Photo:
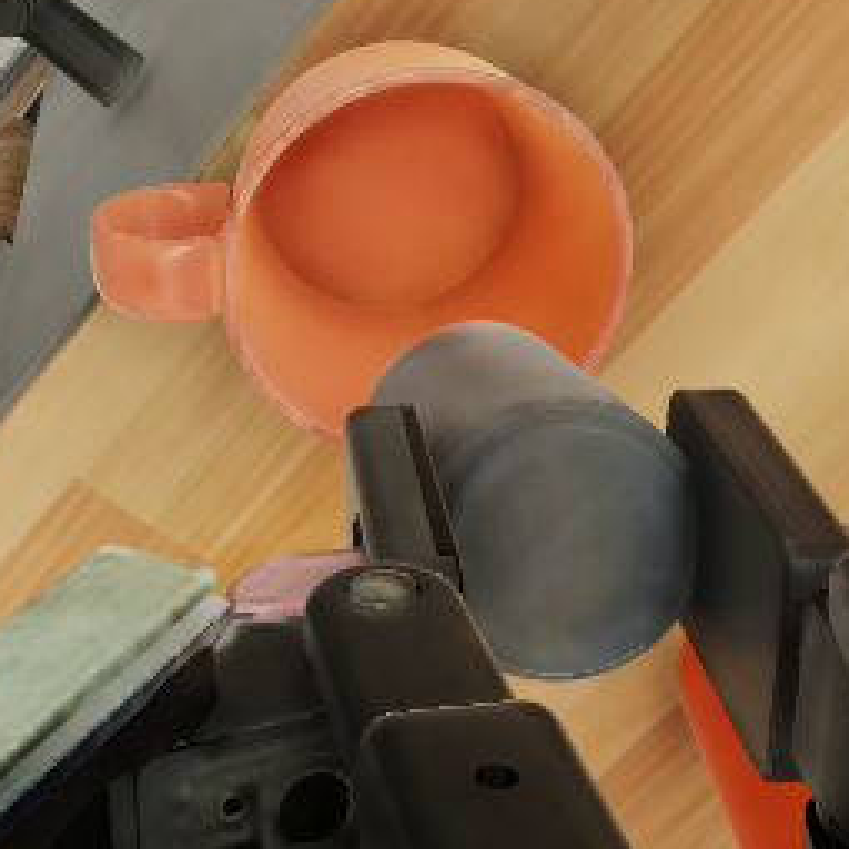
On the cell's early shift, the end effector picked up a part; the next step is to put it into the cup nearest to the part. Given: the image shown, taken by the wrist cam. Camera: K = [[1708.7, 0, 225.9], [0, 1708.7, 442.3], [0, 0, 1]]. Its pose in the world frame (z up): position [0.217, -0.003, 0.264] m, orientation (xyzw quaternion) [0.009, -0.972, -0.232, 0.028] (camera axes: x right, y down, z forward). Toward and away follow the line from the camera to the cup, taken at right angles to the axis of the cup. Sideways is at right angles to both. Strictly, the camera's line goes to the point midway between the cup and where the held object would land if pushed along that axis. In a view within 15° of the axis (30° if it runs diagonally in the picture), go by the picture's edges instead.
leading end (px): (474, 433)
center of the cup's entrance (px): (426, 274)
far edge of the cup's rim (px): (492, 433)
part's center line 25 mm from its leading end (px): (510, 478)
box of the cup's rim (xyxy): [233, 84, 618, 447]
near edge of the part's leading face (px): (429, 330)
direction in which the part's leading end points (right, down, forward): [-0.01, -0.20, 0.98]
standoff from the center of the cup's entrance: 35.0 mm
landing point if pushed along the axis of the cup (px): (430, 322)
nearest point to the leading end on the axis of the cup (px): (471, 379)

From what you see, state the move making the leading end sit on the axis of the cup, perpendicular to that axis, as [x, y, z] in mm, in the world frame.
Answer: [1.1, -7.3, 0.0]

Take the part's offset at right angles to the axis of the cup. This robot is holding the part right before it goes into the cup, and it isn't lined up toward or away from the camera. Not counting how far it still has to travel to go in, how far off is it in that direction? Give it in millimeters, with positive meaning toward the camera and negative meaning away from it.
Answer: -7.0 mm

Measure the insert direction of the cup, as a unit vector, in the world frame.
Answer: [0.00, 0.00, -1.00]

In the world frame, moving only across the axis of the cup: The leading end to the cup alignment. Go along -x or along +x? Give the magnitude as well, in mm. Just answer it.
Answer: 1.1 mm +x

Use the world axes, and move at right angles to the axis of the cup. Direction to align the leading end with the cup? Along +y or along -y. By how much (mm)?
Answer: 7.3 mm -y

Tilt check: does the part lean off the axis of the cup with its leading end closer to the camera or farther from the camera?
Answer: farther

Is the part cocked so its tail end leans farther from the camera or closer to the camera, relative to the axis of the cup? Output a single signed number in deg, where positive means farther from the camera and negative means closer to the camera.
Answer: -15
